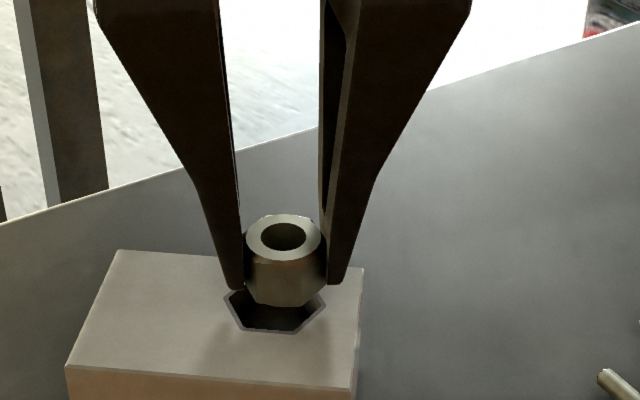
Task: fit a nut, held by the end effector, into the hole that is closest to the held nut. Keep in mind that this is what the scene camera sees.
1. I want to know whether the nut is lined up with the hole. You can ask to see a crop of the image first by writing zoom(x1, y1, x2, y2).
zoom(190, 140, 410, 360)
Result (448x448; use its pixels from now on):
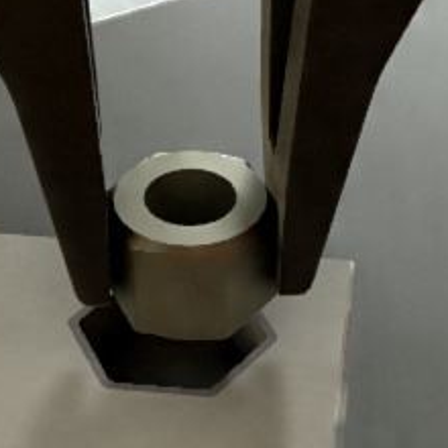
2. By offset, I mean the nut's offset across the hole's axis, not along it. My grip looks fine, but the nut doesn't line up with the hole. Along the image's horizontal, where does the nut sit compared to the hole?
To the right of it.
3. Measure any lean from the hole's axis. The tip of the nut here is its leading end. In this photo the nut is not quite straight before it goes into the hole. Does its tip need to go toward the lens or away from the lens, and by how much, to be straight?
Toward the lens, 2°
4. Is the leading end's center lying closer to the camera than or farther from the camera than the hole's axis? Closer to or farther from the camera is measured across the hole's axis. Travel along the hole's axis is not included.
farther
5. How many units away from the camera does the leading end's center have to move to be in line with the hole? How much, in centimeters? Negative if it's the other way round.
-0.14
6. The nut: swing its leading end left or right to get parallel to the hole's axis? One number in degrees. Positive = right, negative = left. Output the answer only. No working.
-1
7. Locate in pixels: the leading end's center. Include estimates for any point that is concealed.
(191, 290)
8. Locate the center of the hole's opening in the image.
(172, 329)
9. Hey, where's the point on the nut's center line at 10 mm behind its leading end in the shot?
(190, 220)
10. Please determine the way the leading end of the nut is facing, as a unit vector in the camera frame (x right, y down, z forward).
[-0.01, 0.81, 0.58]
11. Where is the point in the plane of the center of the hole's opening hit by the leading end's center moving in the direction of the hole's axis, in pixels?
(191, 321)
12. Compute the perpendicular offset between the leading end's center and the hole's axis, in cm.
0.26 cm
